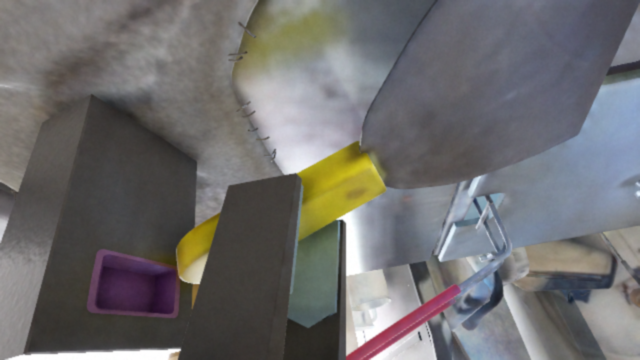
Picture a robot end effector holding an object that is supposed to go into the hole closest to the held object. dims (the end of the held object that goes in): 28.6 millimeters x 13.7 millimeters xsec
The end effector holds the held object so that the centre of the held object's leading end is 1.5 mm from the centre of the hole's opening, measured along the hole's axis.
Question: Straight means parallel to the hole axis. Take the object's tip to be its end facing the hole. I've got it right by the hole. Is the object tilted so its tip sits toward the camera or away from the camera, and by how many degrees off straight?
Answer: Tip toward the camera, 6°
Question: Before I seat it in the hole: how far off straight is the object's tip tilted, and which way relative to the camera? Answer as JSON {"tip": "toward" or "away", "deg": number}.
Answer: {"tip": "toward", "deg": 6}
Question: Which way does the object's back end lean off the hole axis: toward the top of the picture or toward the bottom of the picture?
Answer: up
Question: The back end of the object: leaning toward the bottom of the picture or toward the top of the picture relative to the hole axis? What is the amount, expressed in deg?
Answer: up, 10 degrees
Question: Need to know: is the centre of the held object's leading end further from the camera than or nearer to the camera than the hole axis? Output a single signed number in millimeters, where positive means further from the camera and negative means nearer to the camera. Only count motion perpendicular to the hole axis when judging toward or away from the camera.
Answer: 23
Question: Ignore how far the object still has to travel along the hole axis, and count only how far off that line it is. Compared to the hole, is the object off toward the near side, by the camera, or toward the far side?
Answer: Toward the far side, 23 mm.
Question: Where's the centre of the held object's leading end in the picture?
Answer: [186, 269]
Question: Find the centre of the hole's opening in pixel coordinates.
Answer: [141, 286]
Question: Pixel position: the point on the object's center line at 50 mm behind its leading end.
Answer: [280, 218]
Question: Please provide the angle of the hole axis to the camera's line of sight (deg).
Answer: 41 degrees
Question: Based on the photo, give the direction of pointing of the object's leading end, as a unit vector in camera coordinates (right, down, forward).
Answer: [-0.86, 0.48, 0.16]
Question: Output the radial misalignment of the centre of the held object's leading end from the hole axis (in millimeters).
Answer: 23 mm
